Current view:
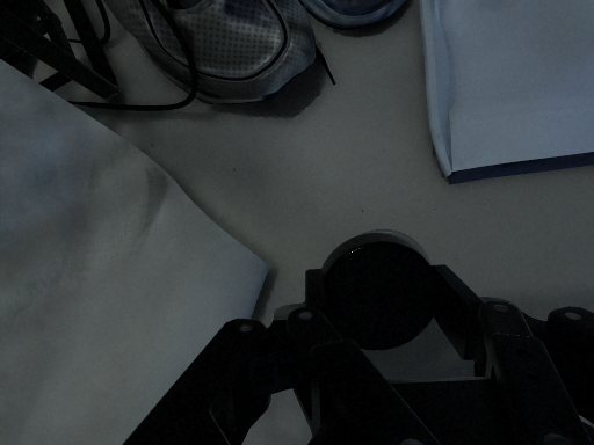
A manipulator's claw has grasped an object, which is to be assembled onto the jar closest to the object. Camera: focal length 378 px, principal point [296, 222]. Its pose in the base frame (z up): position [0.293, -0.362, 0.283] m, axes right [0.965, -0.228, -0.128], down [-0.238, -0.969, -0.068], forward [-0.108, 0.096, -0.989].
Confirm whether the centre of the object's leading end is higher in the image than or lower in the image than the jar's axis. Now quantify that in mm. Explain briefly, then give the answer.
Leading end at [373, 285], jar at [385, 277]
Gap along the axis ≈ 8.8 mm
Pushed straight on, it lands at [372, 284]
Its miss has a component of 6.8 px down in the image
Scale that way ≈ 2.15 px/mm
Offset = 6.8 / 2.15 = 3.2 mm
Final answer: 3.2 mm lower
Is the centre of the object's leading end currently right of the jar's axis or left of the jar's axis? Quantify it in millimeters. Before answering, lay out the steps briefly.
Leading end at [373, 285], jar at [385, 277]
Gap along the axis ≈ 8.8 mm
Pushed straight on, it lands at [372, 284]
Its miss has a component of 13.7 px left
Scale that way ≈ 2.17 px/mm
Offset = 13.7 / 2.17 = 6.3 mm
Final answer: 6.3 mm left
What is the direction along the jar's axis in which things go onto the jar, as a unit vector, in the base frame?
[0.00, 0.00, -1.00]
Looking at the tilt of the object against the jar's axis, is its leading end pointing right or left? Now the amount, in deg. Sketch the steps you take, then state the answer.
Leading end at [373, 285]
10 mm back along its center line: [378, 296]
If it were straight, that would be at [375, 288]
The difference has a component of 2.9 px right
At about 2.42 px/mm, that's 2.9 / 2.42 = 1.2 mm
Its back end leans asin(1.2 / 10) = 7° that way, so its leading end points left
Final answer: 7 deg left
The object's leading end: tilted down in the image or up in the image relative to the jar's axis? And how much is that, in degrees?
19 deg up
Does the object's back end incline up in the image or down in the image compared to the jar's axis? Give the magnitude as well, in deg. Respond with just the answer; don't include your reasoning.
19 deg down
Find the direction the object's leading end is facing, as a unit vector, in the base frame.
[-0.04, 0.35, -0.94]
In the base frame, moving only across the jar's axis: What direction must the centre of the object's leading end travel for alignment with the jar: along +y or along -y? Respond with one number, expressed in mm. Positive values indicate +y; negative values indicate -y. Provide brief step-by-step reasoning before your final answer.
Move right ≈ 6.3 mm, along [0.97, -0.23, 0.00]
Move down in the image ≈ -3.2 mm, along [-0.23, -0.97, 0.00]
y: 6.3 × -0.23 + -3.2 × -0.97 = 1.7 mm
Final answer: 1.7
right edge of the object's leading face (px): [429, 283]
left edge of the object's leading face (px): [317, 288]
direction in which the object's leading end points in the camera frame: [0.00, -0.26, 0.96]
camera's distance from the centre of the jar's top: 18.4 cm
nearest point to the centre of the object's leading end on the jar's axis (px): [387, 278]
